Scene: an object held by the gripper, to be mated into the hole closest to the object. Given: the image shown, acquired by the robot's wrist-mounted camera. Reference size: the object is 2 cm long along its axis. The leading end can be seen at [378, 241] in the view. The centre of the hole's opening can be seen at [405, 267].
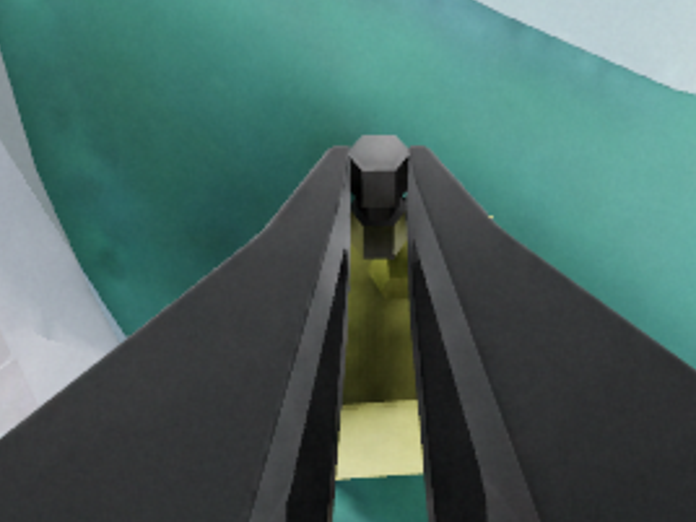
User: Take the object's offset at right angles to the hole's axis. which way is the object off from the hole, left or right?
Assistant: left

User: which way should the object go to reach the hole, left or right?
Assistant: right

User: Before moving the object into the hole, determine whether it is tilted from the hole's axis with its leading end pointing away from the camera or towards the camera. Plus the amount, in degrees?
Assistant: 8 degrees towards

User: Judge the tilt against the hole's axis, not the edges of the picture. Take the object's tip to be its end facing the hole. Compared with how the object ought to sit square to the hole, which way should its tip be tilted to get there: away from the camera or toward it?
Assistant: Away from the camera

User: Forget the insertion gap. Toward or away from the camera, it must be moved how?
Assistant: Toward the camera

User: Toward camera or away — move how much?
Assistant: 3 mm toward the camera.

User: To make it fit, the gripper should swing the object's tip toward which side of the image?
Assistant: Right

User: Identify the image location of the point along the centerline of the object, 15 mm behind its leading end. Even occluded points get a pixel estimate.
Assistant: [378, 173]

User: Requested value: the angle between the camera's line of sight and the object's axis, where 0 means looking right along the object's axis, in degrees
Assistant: 44

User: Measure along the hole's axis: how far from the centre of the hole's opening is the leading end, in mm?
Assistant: 3 mm

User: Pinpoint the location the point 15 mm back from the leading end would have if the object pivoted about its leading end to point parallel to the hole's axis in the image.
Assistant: [372, 183]

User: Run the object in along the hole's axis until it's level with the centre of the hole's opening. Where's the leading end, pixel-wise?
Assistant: [379, 253]

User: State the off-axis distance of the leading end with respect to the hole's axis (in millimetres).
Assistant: 5
